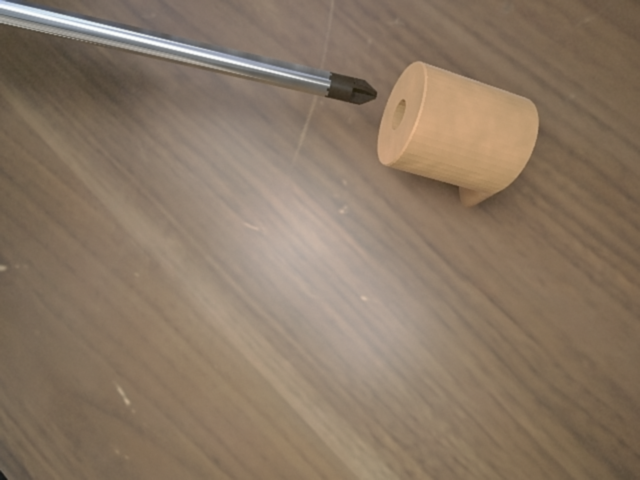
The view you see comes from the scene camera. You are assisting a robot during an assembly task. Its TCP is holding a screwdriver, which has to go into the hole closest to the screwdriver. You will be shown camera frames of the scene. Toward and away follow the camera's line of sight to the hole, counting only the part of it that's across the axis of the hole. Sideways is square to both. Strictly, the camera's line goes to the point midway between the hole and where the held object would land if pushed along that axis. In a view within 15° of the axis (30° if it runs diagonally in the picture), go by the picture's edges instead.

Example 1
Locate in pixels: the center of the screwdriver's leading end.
(376, 95)
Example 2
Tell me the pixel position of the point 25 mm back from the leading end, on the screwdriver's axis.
(286, 75)
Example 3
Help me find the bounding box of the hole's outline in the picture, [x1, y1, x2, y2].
[391, 99, 405, 129]
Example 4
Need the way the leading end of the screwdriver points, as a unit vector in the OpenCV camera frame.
[0.98, 0.18, 0.11]
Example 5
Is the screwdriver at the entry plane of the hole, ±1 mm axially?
no
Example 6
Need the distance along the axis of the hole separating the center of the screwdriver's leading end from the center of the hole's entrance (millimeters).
6 mm
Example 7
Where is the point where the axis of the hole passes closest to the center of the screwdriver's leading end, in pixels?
(377, 108)
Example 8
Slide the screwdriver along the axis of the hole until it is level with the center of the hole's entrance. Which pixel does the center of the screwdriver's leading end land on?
(396, 102)
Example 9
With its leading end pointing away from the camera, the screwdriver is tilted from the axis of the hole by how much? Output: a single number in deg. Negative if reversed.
-5
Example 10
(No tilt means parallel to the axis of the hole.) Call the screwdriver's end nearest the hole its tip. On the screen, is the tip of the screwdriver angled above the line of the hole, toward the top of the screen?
Yes
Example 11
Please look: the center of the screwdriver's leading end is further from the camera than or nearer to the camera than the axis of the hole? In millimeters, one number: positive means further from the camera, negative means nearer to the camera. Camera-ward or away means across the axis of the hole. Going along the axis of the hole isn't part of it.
6
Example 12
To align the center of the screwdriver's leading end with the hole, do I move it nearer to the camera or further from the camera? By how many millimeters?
nearer, 6 mm
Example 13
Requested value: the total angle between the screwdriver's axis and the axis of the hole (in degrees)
7°
